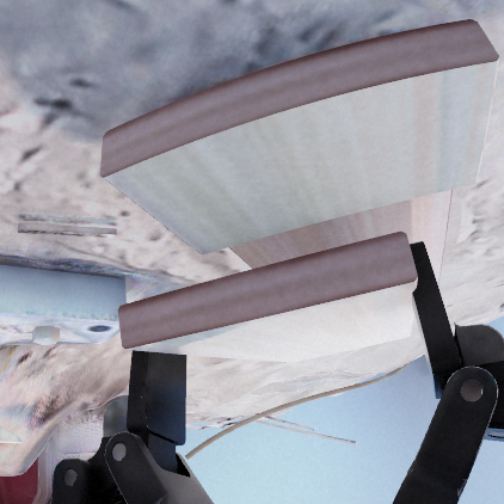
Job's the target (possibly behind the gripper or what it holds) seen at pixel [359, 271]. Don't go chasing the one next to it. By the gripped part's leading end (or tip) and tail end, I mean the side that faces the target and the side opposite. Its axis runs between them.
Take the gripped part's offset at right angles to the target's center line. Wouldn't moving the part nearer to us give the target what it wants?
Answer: Yes
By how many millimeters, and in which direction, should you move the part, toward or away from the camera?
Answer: 3.0 mm toward the camera
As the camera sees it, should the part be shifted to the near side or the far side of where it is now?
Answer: the near side
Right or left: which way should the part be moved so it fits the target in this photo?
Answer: right
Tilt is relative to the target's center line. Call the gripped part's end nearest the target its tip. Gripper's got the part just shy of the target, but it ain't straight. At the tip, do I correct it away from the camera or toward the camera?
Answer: Away
